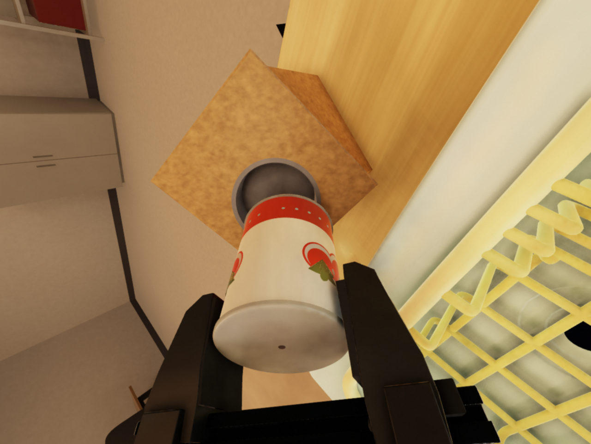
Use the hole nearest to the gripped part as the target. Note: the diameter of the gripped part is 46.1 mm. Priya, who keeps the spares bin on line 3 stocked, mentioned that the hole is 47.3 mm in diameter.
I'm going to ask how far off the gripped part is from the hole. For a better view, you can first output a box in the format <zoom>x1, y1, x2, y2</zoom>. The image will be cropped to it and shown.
<zoom>100, 70, 440, 410</zoom>
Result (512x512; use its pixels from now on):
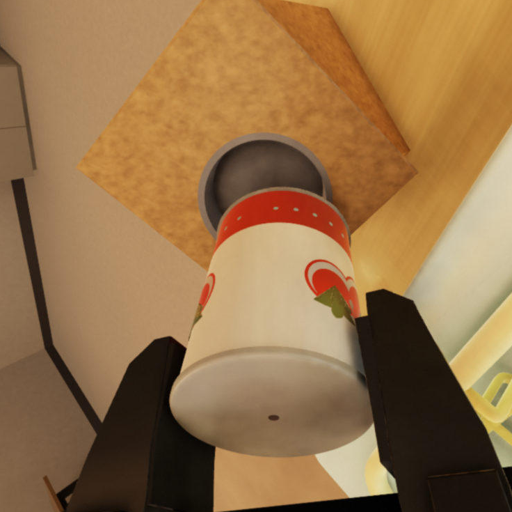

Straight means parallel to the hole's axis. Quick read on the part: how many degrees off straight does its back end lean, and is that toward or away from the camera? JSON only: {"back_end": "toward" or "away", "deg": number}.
{"back_end": "away", "deg": 17}

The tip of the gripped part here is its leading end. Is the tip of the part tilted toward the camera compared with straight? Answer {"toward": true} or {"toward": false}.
{"toward": true}

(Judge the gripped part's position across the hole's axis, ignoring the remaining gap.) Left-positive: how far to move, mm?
8.8 mm

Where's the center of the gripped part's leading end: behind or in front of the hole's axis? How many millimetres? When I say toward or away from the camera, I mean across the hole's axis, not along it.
behind, 7.5 mm

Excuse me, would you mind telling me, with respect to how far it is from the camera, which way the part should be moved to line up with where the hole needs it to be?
Nearer the camera
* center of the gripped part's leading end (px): [283, 243]
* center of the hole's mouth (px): [265, 201]
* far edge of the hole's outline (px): [258, 256]
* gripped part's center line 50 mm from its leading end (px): [275, 377]
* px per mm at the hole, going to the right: 2.6
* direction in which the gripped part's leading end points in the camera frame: [0.02, -0.62, 0.79]
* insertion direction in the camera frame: [0.00, -0.36, 0.93]
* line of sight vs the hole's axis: 17°
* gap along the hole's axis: 21.1 mm
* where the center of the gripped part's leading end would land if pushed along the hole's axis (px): [284, 222]
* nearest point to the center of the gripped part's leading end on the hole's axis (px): [260, 219]
